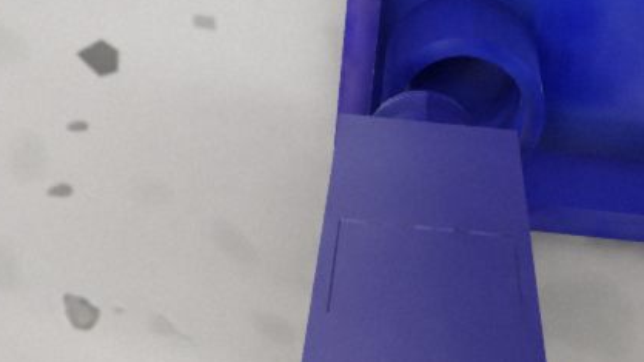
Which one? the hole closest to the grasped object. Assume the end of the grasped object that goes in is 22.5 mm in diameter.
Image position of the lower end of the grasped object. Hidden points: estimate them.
[421, 139]

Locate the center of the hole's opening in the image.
[462, 113]

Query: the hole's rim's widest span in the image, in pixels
126

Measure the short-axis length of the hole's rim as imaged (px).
113

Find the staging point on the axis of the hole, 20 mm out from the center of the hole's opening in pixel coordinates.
[463, 160]

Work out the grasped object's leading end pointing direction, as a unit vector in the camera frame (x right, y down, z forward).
[0.02, -0.41, 0.91]

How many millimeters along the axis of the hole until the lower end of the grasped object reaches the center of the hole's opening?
16.4 mm

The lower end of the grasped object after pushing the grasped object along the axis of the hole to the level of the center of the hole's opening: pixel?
[422, 101]

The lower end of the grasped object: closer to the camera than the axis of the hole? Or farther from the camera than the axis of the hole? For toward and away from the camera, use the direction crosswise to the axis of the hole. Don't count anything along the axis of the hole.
closer

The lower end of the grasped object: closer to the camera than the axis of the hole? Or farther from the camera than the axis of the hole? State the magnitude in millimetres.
2.6 mm closer

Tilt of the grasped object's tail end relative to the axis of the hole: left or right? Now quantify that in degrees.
0 deg

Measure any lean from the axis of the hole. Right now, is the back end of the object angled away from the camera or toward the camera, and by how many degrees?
Toward the camera, 2 degrees

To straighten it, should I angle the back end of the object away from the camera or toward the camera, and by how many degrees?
Away from the camera, 2 degrees

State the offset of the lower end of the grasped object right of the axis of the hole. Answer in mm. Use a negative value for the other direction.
-7.9

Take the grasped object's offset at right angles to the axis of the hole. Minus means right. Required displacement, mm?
-7.9 mm

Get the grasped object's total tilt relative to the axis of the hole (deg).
2
